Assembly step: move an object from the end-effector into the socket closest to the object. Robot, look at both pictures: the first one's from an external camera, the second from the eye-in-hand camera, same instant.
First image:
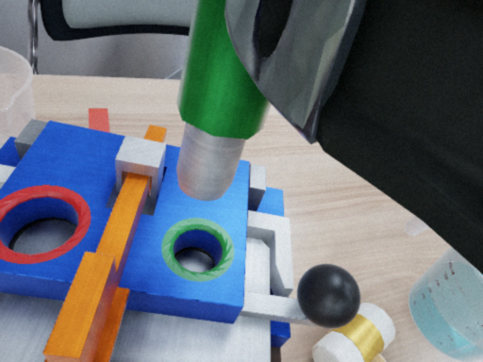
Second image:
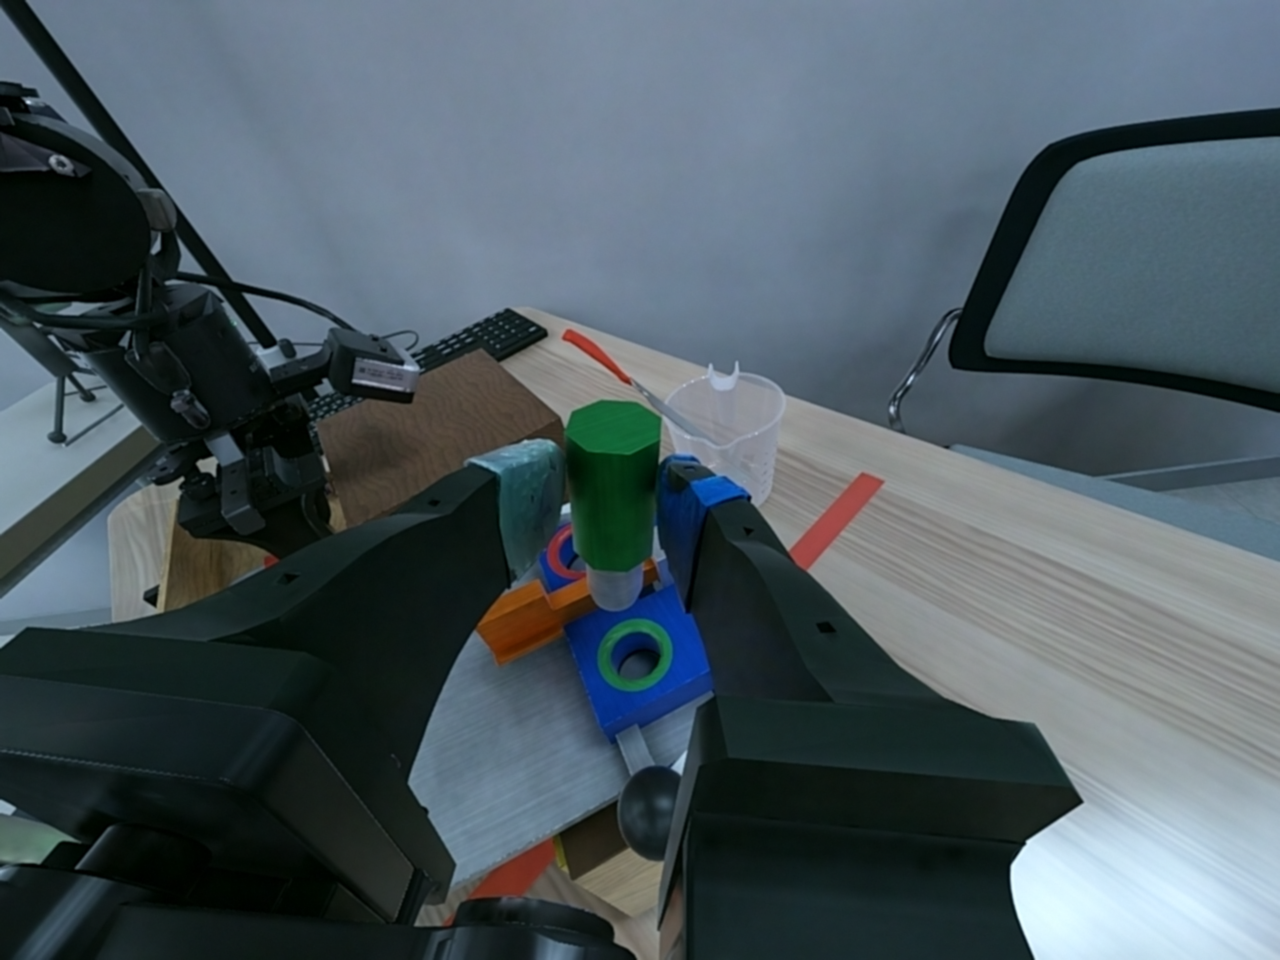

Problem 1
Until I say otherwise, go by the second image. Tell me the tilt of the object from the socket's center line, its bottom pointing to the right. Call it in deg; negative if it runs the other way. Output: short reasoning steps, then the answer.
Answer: Bottom at (615, 592)
50 mm back along its center line: (614, 469)
If it were straight, that would be at (573, 478)
The difference has a component of 41.9 px to the right
At about 4.03 px/mm, that's 41.9 / 4.03 = 10.4 mm
Its rear end leans asin(10.4 / 50) = 12° that way, so its bottom points to the left
=> -12

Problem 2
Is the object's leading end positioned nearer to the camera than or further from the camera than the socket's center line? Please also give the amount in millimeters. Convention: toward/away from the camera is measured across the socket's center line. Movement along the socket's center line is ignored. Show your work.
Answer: The second image: bottom at (615, 592), socket at (634, 653)
The first image: bottom at (201, 186), socket at (198, 247)
Let g be the gap along the axis, d the offset away from the second image's camera, and s the offset to the right in the second image
s ≈ 0.9 mm
In the second image it looks 19.1 mm out along the axis: 0.49 g + 0.87 d = 19.1
In the first image it looks -4.0 mm across the axis (right is positive): -1.0 d - 0.02 s = -4.0
Solving: g = 31.9 mm, d = 4.0 mm
=> 4.0 mm further

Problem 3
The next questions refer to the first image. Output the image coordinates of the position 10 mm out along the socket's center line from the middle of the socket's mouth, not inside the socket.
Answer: (202, 232)

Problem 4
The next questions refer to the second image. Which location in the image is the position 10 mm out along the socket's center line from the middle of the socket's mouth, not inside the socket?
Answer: (629, 638)

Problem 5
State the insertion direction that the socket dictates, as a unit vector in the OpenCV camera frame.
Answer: [0.17, 0.72, 0.67]

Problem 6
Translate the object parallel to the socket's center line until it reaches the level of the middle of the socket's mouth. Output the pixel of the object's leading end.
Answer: (633, 642)

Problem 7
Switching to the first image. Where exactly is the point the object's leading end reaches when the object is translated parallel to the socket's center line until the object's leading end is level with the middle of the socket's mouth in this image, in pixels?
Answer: (188, 243)

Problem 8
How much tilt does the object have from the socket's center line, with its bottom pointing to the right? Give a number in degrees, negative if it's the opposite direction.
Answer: -1
